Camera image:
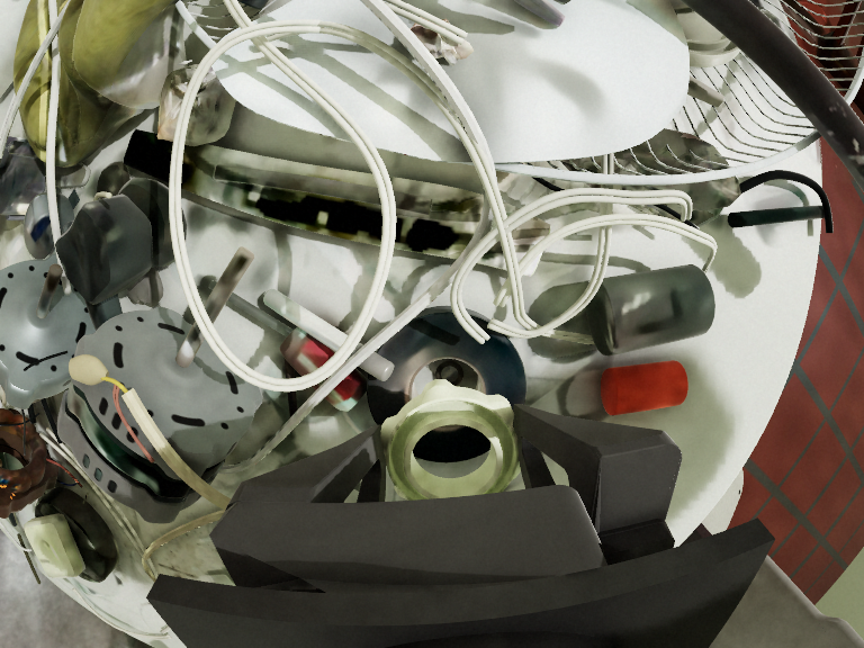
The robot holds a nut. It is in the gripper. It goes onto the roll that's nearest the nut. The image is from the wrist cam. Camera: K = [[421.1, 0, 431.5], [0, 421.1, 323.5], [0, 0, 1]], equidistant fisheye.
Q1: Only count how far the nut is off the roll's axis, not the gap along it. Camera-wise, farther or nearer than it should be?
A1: Farther
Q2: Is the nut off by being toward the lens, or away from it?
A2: Away from the lens, 5 mm.
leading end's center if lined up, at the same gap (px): (451,432)
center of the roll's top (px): (447,393)
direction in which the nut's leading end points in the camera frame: [0.00, -0.20, 0.98]
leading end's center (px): (451,444)
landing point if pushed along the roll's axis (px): (447,403)
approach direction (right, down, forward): [0.00, -0.19, 0.98]
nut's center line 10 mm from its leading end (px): (452,457)
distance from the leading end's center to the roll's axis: 5 mm
